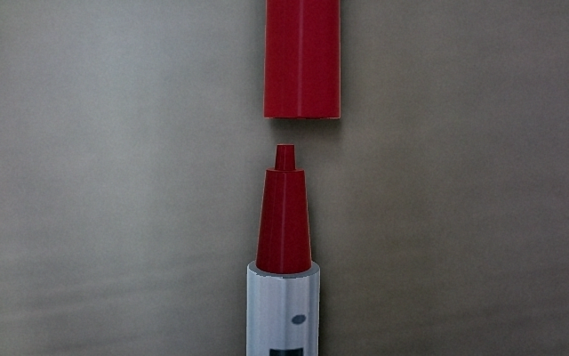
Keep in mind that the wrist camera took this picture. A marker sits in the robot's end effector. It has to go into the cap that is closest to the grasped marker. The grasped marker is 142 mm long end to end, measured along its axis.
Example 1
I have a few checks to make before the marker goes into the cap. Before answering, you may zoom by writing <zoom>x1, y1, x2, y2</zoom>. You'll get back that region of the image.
<zoom>190, 100, 410, 320</zoom>
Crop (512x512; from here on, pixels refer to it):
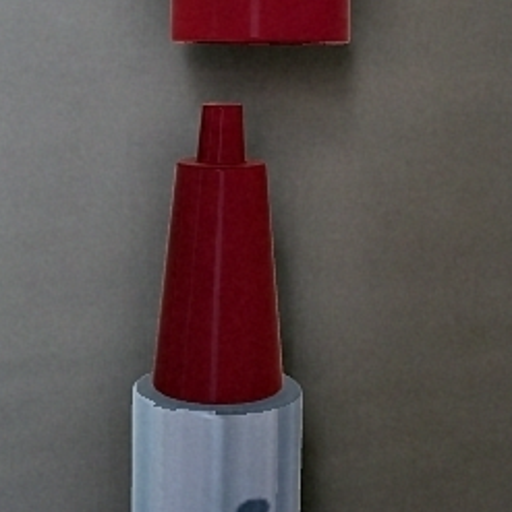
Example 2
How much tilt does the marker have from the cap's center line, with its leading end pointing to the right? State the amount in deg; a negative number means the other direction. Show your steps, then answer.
Leading end at (222, 104)
30 mm back along its center line: (216, 432)
If it were straight, that would be at (219, 438)
The difference has a component of 2.9 px to the left
At about 11.08 px/mm, that's 2.9 / 11.08 = 0.3 mm
Its back end leans asin(0.3 / 30) = 1° that way, so its leading end points to the right
Final answer: 1
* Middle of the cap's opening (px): (259, 42)
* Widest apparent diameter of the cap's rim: 154 px
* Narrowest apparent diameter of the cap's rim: 3 px
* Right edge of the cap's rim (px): (337, 43)
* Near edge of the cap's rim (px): (260, 41)
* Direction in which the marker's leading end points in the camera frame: [0.02, -0.99, -0.15]
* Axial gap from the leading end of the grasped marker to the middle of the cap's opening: 5.5 mm
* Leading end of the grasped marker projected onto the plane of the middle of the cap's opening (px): (222, 40)
